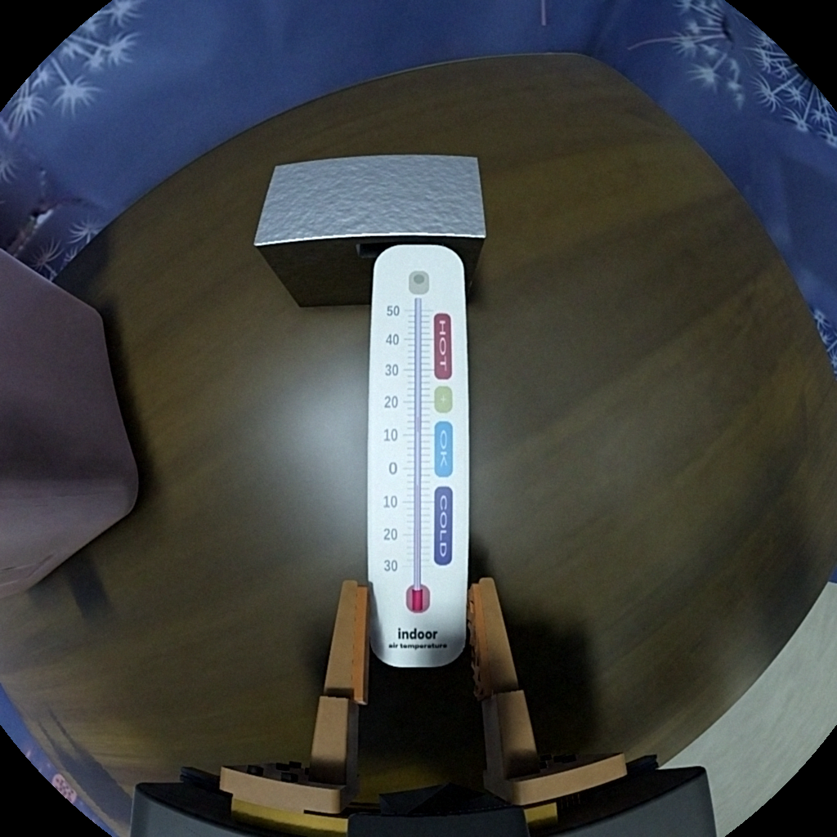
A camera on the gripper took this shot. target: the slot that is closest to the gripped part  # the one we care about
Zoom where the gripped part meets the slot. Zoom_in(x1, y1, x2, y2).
zoom_in(220, 110, 690, 580)
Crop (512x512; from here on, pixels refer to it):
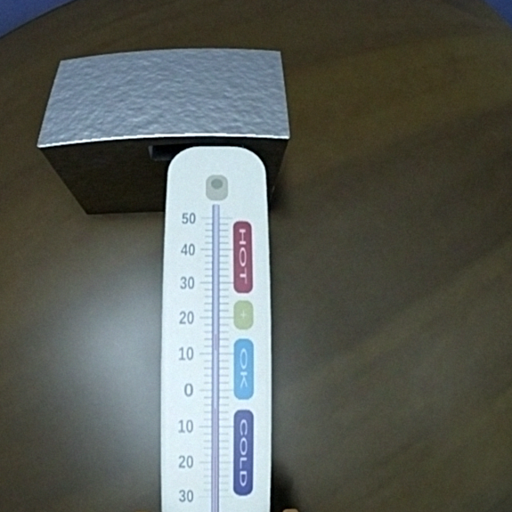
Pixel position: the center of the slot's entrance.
(196, 151)
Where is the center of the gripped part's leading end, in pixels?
(216, 152)
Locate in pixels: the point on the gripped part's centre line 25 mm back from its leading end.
(216, 219)
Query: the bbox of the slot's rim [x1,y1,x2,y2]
[148, 143, 243, 160]
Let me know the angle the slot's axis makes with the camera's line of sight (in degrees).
56
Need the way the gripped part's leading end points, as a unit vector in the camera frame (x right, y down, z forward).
[0.00, -0.99, 0.12]
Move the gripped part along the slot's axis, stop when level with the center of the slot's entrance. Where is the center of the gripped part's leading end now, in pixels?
(216, 145)
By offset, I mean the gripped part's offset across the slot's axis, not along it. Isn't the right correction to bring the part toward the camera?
No
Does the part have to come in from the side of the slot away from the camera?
No
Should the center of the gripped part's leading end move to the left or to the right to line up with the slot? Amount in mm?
6.9 mm left
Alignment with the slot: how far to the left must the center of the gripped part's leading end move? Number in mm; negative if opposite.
6.9
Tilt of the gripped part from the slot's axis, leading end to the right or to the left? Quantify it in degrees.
0 degrees
